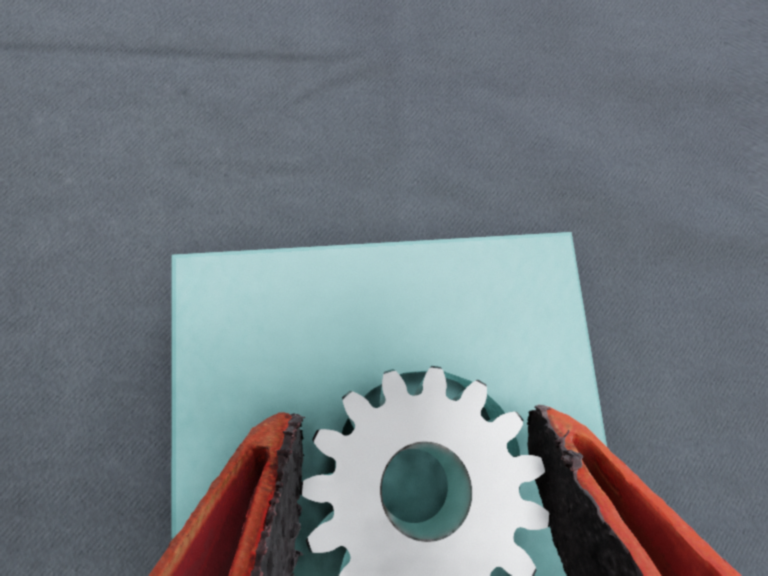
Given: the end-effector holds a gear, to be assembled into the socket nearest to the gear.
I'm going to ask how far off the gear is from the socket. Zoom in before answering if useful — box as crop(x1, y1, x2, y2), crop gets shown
crop(170, 156, 590, 576)
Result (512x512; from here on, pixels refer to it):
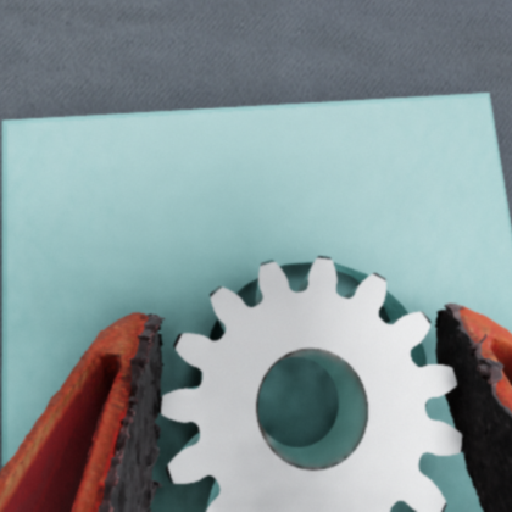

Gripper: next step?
Swing the gear's back end 3° right and 9° toward the bottom of the picture, pivoting on its leading end. Shift the gear 4 mm right and 3 mm toward the top of the picture. Then slide it straight in.
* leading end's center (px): (296, 400)
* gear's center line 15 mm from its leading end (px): (304, 404)
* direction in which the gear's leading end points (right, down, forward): [-0.03, 0.35, 0.94]
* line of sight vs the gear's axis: 5°
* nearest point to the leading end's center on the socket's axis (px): (320, 380)
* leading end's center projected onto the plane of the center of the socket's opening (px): (293, 396)
